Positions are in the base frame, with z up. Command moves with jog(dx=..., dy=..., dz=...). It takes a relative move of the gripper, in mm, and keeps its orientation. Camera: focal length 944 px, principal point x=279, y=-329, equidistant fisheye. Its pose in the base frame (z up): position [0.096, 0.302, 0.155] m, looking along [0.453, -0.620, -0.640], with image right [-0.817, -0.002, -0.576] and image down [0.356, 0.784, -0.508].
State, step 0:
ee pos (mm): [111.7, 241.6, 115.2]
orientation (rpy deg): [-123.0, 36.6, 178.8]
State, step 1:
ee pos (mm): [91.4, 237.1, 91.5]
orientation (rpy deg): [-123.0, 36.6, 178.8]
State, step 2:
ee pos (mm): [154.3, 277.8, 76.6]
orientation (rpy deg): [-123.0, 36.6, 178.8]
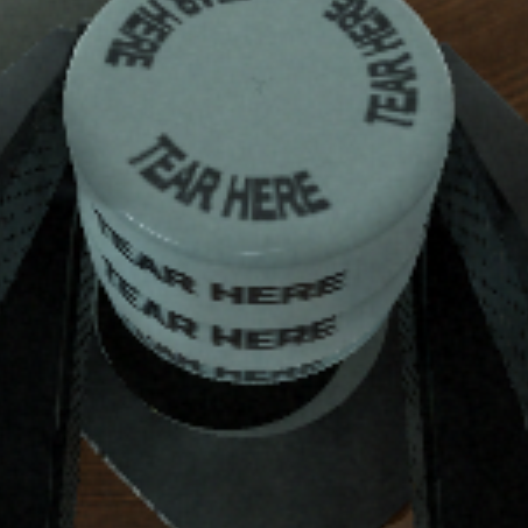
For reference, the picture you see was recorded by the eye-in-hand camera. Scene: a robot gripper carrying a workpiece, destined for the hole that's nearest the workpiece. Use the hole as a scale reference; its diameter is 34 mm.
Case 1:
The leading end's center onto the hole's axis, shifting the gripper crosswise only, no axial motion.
jog(dx=-0.4, dy=4.4, dz=0.2)
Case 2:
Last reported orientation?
[-123.0, 36.6, 178.8]
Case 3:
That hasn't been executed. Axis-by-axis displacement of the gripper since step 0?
[42.6, 36.2, -38.6]
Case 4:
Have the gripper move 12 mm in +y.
jog(dx=0.0, dy=12.0, dz=0.0)
